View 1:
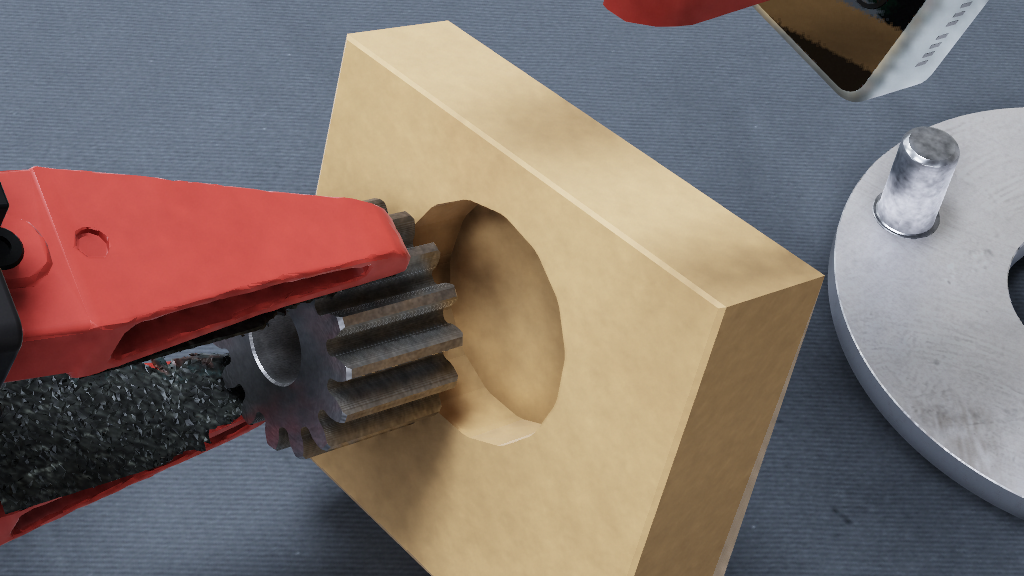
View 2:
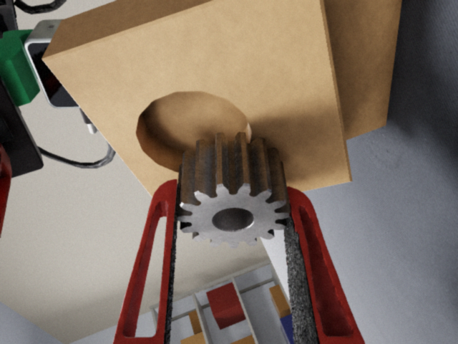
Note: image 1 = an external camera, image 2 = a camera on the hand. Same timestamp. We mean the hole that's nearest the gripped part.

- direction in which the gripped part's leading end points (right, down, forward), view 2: [-0.03, -0.76, 0.65]
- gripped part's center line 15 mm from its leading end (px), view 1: (323, 329)
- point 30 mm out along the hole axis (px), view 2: (190, 199)
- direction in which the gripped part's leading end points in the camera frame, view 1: [0.74, -0.20, 0.64]
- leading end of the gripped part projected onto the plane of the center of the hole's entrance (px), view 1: (399, 308)
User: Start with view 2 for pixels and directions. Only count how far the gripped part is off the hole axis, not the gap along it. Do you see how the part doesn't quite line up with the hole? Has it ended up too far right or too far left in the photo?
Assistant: It's ended up too far right.
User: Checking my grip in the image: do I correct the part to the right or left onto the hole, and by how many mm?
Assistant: Left, 15 mm
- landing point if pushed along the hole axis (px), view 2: (230, 163)
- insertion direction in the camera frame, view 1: [0.73, -0.20, 0.66]
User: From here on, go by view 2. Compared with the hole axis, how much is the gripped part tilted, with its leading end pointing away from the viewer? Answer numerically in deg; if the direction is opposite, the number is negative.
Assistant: -0.5
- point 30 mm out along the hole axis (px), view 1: (340, 362)
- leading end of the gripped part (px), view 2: (231, 167)
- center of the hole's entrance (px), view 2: (194, 137)
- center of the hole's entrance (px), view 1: (475, 323)
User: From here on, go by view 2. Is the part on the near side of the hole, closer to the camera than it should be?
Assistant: No
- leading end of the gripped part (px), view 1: (389, 311)
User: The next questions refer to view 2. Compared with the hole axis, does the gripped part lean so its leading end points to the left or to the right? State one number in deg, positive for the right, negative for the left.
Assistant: -1.1
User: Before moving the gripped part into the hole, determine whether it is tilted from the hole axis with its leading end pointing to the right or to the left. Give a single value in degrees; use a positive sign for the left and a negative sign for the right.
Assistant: +1.1
